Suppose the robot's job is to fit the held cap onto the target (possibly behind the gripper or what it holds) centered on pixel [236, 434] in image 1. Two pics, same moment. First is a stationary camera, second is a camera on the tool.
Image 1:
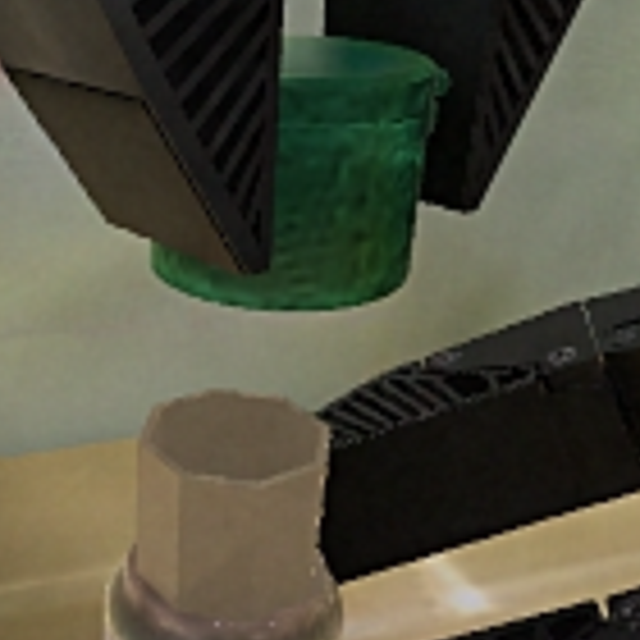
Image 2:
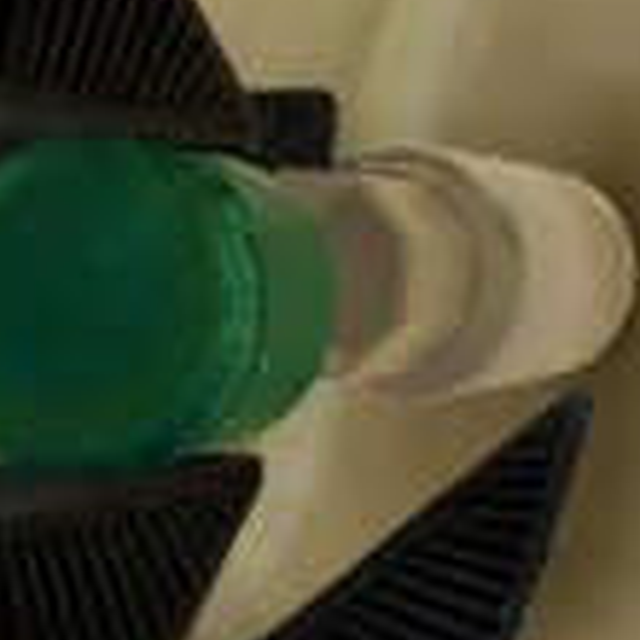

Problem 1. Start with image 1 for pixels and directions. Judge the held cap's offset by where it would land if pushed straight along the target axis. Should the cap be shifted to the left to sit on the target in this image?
Yes
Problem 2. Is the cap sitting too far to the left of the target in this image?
No
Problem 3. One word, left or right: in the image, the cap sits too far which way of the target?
right
